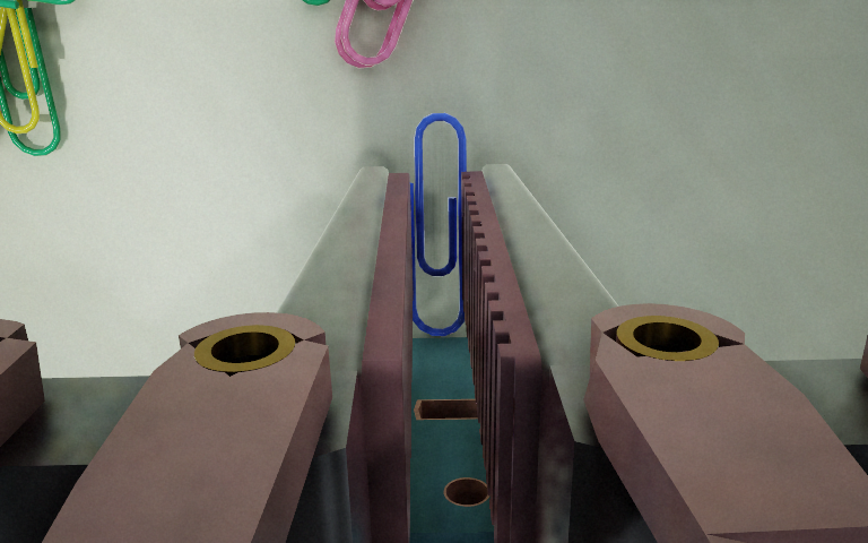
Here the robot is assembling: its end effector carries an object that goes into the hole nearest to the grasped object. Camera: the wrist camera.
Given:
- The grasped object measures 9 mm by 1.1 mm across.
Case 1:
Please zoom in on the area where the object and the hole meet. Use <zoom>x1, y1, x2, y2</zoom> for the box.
<zoom>220, 100, 630, 510</zoom>
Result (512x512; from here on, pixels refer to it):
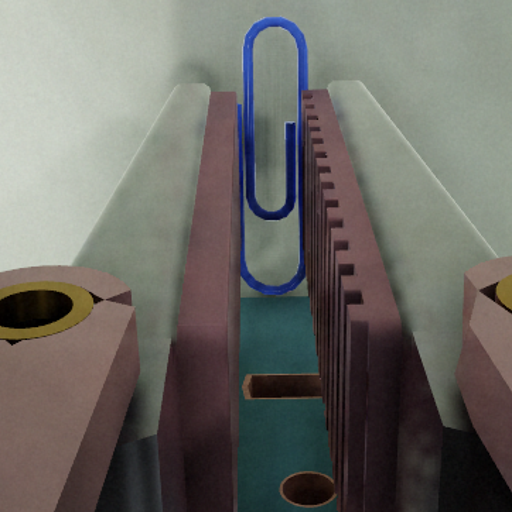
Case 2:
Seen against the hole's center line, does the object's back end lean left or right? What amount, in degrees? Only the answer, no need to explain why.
0.0°
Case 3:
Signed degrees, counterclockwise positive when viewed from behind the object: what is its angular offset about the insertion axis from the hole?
-9.4
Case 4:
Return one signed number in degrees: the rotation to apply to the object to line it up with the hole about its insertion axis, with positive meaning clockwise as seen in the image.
-9.4
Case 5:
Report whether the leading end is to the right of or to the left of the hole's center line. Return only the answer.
left
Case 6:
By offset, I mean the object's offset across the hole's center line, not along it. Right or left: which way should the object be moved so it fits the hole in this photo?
right
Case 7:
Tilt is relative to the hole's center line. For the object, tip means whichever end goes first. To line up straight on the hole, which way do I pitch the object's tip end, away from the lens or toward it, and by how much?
Away from the lens, 3.5°
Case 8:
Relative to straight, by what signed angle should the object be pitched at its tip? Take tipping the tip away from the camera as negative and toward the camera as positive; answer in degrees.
-3.5°
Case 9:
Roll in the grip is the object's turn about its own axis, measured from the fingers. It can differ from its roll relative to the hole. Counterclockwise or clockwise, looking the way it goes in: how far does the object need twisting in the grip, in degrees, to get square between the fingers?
counterclockwise, 10.6 degrees
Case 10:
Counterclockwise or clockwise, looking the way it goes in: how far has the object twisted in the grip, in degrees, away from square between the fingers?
clockwise, 10.6 degrees
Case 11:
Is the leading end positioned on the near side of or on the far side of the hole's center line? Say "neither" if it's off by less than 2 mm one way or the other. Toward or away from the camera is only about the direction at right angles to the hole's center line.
far side
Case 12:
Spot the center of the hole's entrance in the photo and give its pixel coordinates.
(301, 385)
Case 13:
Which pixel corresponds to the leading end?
(272, 294)
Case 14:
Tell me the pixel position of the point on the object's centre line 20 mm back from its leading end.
(269, 134)
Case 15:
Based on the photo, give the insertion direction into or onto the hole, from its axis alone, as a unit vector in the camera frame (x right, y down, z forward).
[0.02, 0.94, 0.34]
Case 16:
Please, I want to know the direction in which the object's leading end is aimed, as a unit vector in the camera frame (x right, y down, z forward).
[0.02, 0.96, 0.28]
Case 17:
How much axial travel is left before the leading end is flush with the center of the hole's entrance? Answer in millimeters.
11.3 mm
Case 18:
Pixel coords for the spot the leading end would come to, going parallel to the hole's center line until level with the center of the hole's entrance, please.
(274, 375)
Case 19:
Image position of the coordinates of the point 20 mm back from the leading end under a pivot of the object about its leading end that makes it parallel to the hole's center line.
(269, 137)
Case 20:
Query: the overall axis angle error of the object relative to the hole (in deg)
3.5
